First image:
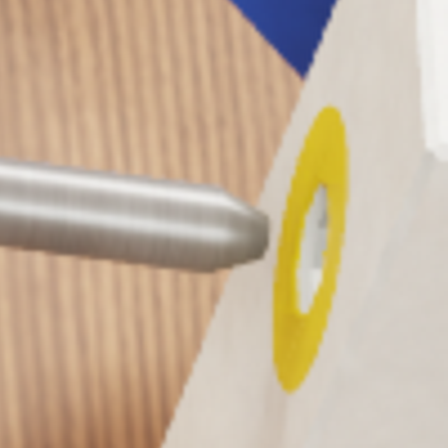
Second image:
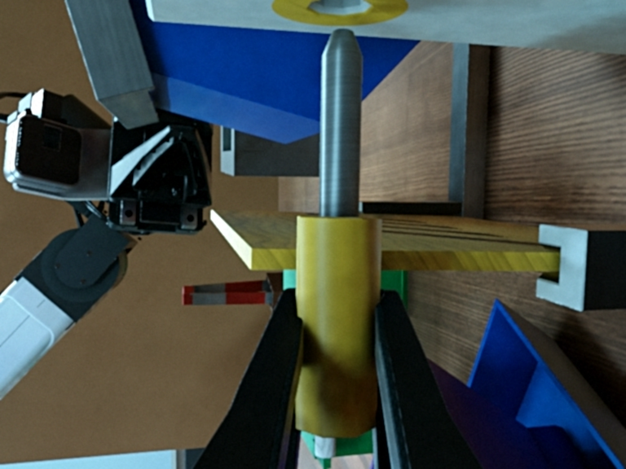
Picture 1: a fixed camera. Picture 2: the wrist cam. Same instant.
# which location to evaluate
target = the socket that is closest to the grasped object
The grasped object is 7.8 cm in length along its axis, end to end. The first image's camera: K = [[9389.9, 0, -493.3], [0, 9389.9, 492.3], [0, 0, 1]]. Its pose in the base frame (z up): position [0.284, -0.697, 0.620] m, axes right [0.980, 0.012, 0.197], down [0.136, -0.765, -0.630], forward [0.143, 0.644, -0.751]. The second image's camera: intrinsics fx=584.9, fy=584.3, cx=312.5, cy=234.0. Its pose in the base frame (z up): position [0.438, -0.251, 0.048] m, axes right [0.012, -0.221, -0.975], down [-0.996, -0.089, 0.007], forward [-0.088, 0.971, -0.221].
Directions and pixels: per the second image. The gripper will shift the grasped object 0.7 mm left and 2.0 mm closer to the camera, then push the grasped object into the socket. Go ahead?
Yes. It's already straight, so go ahead.
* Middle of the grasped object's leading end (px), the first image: (265, 237)
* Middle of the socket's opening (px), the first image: (310, 248)
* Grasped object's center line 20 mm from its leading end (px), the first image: (49, 208)
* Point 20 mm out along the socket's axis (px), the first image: (92, 217)
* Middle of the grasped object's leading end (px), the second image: (342, 30)
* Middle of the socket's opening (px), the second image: (339, 8)
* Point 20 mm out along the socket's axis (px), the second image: (337, 114)
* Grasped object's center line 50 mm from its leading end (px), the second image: (337, 285)
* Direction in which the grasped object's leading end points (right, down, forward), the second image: [0.02, -1.00, -0.06]
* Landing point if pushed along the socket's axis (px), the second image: (343, 11)
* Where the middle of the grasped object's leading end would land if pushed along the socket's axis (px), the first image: (305, 243)
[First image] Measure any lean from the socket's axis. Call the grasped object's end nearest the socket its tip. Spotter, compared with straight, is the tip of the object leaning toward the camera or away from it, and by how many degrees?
Away from the camera, 2°
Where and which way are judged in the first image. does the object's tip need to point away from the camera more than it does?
no
